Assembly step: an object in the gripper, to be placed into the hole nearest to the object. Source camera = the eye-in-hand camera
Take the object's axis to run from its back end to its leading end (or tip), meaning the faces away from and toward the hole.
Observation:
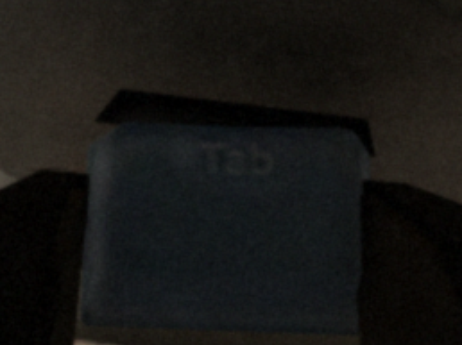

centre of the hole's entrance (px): (237, 122)
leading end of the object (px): (231, 131)
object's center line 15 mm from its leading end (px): (232, 288)
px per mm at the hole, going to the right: 9.9
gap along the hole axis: 3.2 mm
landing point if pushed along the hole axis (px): (235, 100)

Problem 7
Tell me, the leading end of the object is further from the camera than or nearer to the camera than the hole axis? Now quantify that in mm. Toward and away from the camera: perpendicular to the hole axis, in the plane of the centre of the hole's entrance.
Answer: nearer, 6.5 mm

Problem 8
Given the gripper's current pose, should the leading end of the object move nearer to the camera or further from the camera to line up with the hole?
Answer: further

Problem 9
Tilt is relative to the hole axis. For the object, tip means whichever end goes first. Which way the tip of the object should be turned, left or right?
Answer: It should be turned to the right.
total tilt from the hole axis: 6°
